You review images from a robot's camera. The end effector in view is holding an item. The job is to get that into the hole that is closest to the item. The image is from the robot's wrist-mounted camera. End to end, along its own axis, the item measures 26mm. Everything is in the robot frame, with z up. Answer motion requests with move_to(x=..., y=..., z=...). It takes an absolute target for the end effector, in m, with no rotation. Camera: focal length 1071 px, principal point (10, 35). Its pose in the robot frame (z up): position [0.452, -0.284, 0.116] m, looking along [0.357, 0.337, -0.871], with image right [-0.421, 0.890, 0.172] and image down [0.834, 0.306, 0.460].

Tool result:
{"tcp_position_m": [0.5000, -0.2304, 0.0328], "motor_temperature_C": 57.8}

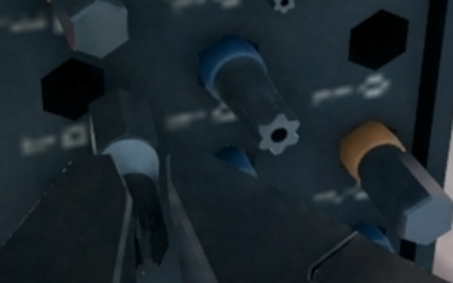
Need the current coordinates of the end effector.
[0.5000, -0.2304, 0.0328]
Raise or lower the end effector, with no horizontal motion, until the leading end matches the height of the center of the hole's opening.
move_to(x=0.5000, y=-0.2304, z=0.0301)
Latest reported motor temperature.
57.8 C
